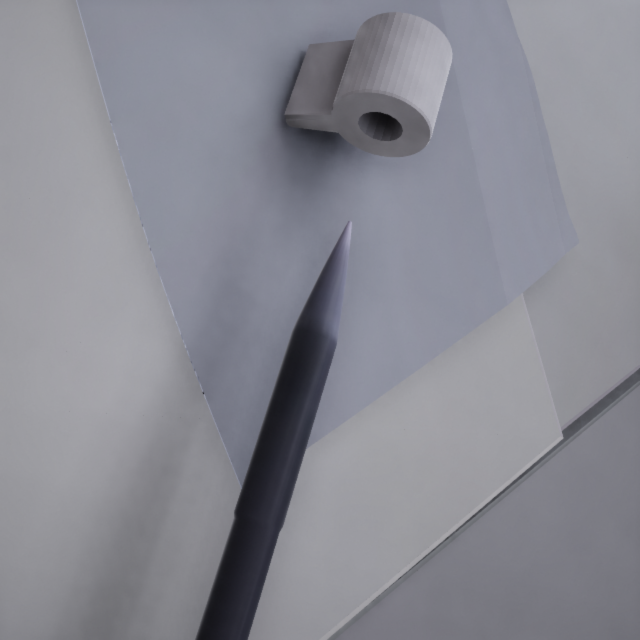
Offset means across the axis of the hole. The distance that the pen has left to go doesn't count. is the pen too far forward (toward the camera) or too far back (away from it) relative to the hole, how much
too far forward, 2.1 mm
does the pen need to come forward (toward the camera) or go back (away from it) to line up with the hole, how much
back, 2.1 mm
